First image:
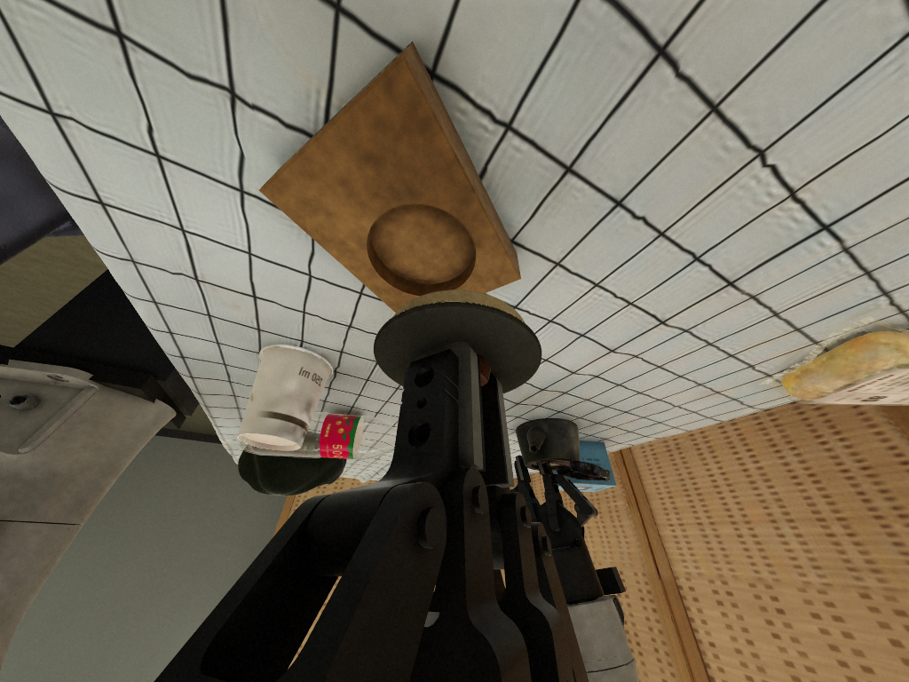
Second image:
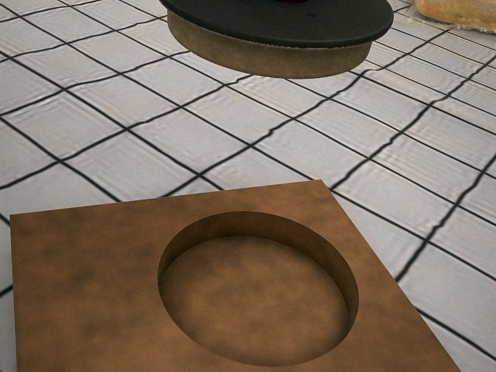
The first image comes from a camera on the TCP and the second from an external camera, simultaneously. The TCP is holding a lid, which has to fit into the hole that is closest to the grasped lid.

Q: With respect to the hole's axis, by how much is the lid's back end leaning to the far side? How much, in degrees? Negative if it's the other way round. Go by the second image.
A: -1
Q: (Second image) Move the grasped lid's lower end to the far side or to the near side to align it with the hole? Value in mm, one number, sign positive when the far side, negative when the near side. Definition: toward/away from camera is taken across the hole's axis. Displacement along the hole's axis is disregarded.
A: -22.7
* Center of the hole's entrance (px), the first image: (421, 257)
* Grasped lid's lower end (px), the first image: (457, 339)
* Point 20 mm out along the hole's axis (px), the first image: (418, 281)
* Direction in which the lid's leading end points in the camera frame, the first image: [0.05, -0.79, 0.61]
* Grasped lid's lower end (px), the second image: (268, 33)
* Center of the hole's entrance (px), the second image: (259, 277)
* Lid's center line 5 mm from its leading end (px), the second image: (271, 14)
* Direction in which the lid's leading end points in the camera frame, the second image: [-0.13, 0.78, 0.62]
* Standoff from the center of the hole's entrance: 67.2 mm
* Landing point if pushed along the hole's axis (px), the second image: (235, 222)
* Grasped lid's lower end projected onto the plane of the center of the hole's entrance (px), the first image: (461, 238)
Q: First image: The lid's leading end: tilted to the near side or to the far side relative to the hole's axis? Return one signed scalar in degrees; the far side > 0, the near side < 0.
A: 1
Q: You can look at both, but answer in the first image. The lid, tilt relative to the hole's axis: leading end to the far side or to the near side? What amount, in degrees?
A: Far side, 1°
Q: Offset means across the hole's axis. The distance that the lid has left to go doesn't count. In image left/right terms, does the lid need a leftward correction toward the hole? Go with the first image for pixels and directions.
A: Yes
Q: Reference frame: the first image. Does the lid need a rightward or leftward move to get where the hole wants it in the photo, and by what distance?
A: Leftward, 20.4 mm
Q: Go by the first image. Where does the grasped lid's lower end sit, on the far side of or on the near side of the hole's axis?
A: Near side
